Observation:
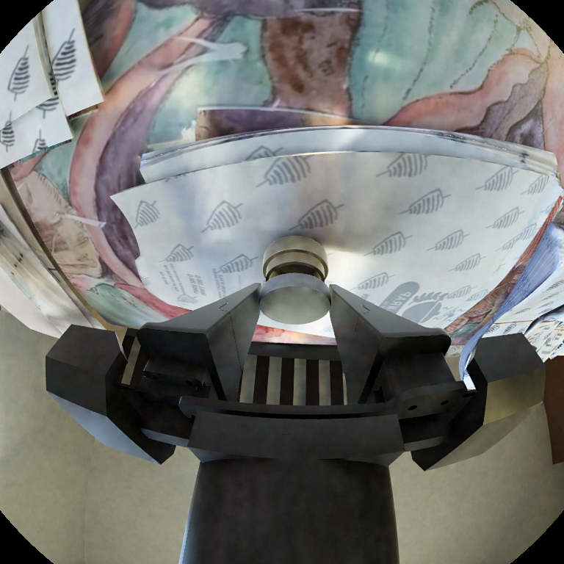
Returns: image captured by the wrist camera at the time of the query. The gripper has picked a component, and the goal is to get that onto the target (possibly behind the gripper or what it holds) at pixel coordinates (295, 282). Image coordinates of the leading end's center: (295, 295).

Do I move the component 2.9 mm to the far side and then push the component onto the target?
Not yet. That move goes the wrong way. Move the component 2.9 mm to the near side. Then push it straight on.
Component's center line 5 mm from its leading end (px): (294, 302)
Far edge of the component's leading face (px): (294, 313)
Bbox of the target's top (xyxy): [265, 261, 325, 299]
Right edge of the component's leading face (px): (330, 295)
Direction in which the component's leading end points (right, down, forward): [0.04, -0.78, 0.62]
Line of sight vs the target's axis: 51°
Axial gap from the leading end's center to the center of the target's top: 7.1 mm
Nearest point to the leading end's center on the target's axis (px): (294, 292)
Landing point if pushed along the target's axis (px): (295, 285)
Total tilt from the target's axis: 1°
